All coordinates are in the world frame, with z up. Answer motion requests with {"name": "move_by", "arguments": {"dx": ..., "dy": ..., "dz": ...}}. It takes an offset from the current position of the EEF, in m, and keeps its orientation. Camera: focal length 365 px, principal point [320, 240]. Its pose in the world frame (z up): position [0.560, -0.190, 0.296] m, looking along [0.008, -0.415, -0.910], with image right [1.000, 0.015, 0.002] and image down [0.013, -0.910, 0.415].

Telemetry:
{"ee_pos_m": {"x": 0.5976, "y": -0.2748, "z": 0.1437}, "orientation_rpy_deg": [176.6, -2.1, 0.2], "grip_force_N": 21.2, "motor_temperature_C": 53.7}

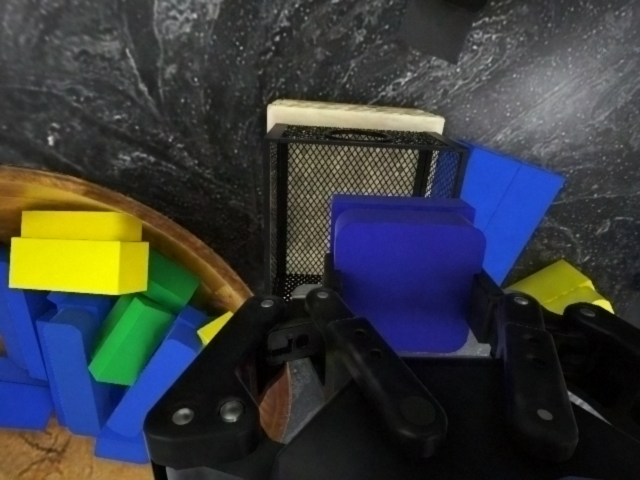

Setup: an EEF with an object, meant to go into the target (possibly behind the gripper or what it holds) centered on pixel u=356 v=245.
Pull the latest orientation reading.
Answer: [176.6, -2.1, 0.2]
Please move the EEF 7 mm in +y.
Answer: {"name": "move_by", "arguments": {"dx": 0.0000, "dy": 0.0070, "dz": 0.0000}}
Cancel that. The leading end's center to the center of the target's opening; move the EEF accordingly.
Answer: {"name": "move_by", "arguments": {"dx": -0.0169, "dy": 0.0012, "dz": -0.0098}}
